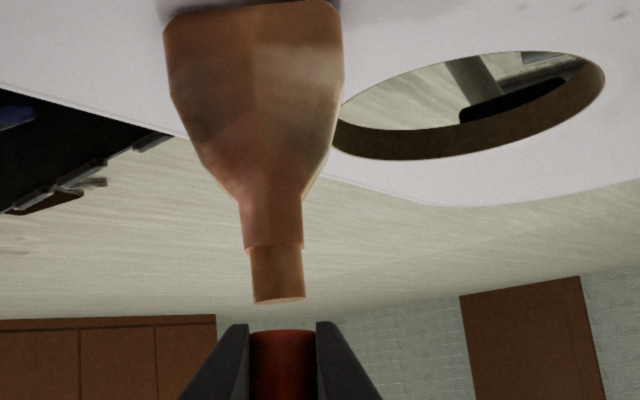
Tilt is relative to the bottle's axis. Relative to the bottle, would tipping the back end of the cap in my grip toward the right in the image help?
Yes
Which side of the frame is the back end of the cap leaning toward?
Left
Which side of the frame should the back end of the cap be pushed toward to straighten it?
Right
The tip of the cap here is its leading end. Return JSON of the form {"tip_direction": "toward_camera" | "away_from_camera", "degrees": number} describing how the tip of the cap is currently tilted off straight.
{"tip_direction": "away_from_camera", "degrees": 3}
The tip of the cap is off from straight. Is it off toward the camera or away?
away
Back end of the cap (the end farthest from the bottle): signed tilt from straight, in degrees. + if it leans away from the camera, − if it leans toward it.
-3°
